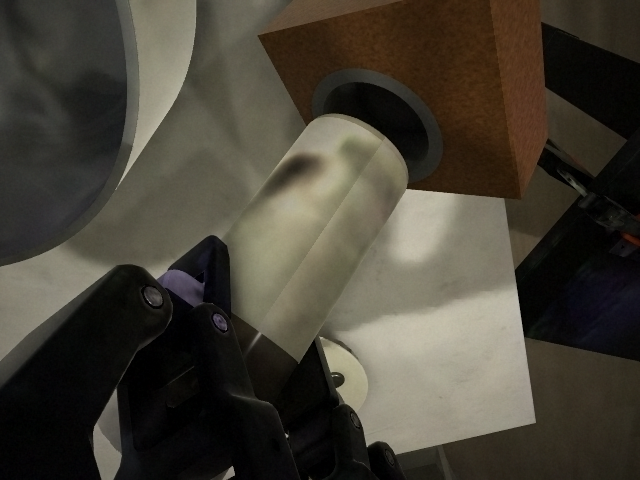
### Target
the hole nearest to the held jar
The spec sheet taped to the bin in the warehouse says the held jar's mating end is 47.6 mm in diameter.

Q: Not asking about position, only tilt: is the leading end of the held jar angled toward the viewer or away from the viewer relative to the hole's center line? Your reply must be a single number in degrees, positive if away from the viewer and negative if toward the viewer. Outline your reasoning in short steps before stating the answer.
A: If it were straight, the held jar would be seen about 53° from end-on
It's seen about 59° from end-on
Its rear end leans 59 - 53 = 6° away from the viewer, so its leading end points toward the viewer
=> -6

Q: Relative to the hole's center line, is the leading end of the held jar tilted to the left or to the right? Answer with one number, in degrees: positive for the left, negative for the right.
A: -1

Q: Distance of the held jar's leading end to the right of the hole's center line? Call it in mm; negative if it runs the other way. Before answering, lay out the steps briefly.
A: Leading end at [358, 155], hole at [373, 132]
Gap along the axis ≈ 13.7 mm
Pushed straight in, it lands at [374, 133]
Its miss has a component of 1.1 px to the right
Scale that way ≈ 2.38 px/mm
Offset = 1.1 / 2.38 = 0.5 mm
=> 0.5
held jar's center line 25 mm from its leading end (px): [325, 201]
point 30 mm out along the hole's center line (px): [338, 183]
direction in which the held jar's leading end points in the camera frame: [0.54, -0.78, 0.32]
